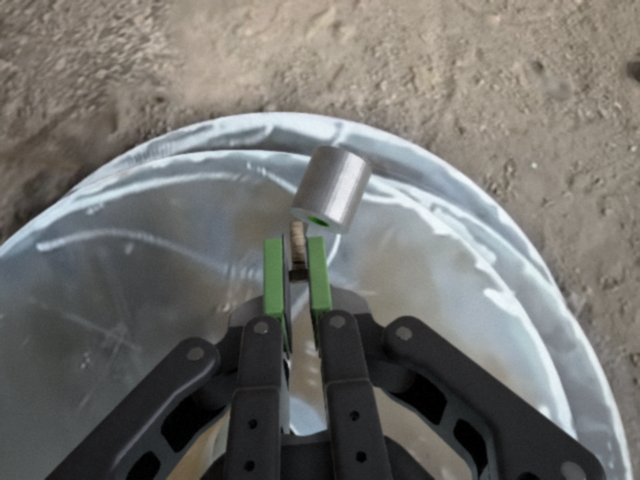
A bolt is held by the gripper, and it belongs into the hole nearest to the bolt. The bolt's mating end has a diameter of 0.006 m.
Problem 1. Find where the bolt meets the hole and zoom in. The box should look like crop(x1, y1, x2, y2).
crop(240, 190, 350, 300)
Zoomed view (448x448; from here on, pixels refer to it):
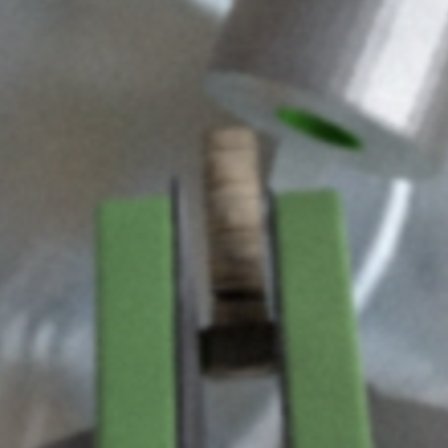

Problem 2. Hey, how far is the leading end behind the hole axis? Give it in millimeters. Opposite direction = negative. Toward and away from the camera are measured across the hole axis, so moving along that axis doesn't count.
4

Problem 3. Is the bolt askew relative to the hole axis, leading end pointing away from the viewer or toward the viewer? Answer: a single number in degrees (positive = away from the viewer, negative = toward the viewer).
3.4
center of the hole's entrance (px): (319, 129)
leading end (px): (228, 131)
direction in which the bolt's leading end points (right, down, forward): [-0.07, -0.98, 0.20]
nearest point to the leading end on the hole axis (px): (308, 155)
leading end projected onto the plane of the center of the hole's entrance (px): (239, 106)
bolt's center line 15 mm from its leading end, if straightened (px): (172, 265)
